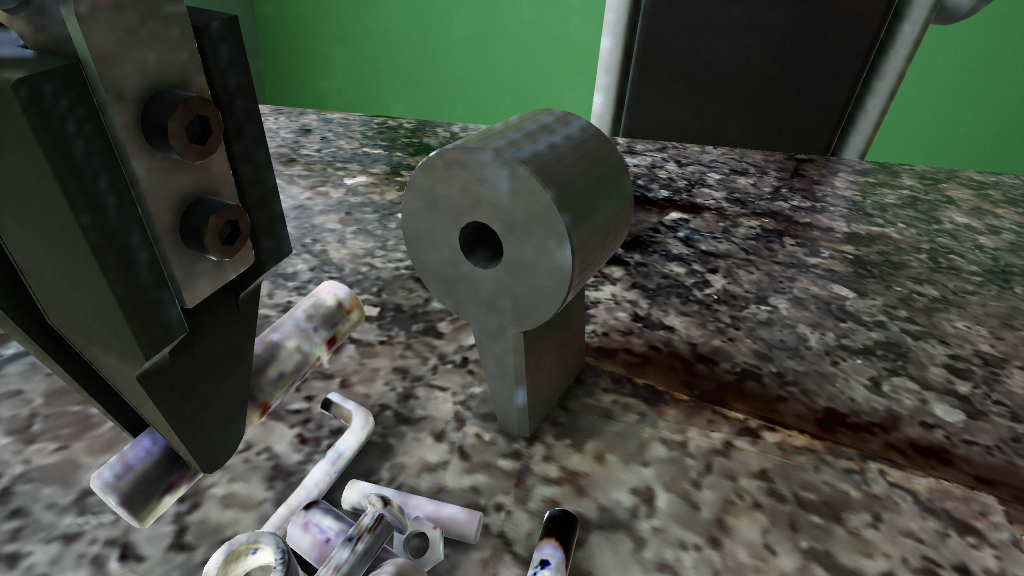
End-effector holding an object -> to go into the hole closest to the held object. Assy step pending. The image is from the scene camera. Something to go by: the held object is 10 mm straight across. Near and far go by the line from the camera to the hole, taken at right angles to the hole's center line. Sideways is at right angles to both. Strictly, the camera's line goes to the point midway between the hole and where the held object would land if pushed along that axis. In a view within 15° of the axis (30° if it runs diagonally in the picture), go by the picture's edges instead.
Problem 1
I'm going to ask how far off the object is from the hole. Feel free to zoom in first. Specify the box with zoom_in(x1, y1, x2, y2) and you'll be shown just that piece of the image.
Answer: zoom_in(110, 40, 550, 480)
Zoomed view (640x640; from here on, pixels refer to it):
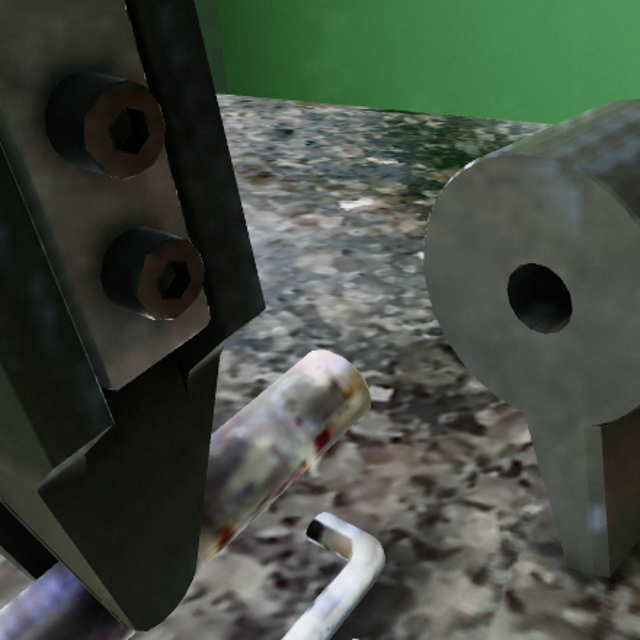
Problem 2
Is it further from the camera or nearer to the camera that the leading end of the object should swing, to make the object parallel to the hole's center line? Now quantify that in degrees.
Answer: 8 deg further
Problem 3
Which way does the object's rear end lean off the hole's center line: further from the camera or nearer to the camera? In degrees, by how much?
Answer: 8 deg further
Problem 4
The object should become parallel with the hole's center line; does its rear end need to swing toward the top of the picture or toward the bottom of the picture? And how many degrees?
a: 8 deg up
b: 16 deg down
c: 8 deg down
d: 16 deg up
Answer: a
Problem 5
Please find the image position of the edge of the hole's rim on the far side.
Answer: [515, 314]
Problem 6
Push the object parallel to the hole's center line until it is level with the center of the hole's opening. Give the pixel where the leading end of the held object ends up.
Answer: [526, 262]
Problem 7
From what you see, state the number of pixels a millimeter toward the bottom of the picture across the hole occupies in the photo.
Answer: 6.3
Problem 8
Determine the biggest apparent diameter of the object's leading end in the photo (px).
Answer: 82
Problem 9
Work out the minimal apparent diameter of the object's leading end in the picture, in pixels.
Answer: 39
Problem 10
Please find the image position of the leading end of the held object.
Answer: [342, 379]
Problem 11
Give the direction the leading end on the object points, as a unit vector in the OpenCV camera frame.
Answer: [0.50, -0.58, 0.64]
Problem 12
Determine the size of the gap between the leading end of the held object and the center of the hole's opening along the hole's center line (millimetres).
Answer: 41.1
